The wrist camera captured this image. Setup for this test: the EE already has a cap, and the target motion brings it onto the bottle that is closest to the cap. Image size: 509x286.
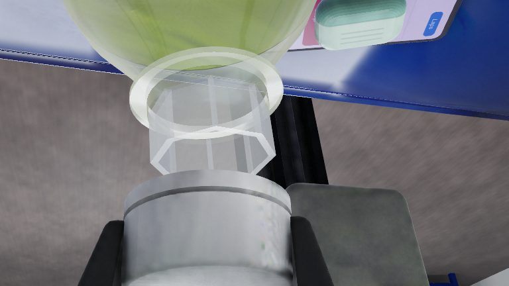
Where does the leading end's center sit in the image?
(208, 206)

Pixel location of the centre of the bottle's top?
(213, 158)

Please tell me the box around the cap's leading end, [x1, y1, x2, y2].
[124, 169, 290, 235]

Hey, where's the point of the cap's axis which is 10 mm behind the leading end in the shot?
(208, 258)

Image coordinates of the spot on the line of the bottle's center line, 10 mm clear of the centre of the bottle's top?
(217, 205)

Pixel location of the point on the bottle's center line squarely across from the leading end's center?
(217, 206)

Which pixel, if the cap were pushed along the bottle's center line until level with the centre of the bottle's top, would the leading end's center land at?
(204, 159)

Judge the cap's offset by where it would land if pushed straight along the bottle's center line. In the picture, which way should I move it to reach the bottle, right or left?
right

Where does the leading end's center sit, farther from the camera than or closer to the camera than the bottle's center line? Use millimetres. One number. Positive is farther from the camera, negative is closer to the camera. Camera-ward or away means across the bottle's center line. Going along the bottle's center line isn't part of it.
0

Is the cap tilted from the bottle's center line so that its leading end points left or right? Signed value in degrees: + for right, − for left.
+4.2

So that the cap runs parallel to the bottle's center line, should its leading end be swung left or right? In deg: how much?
4.2° left
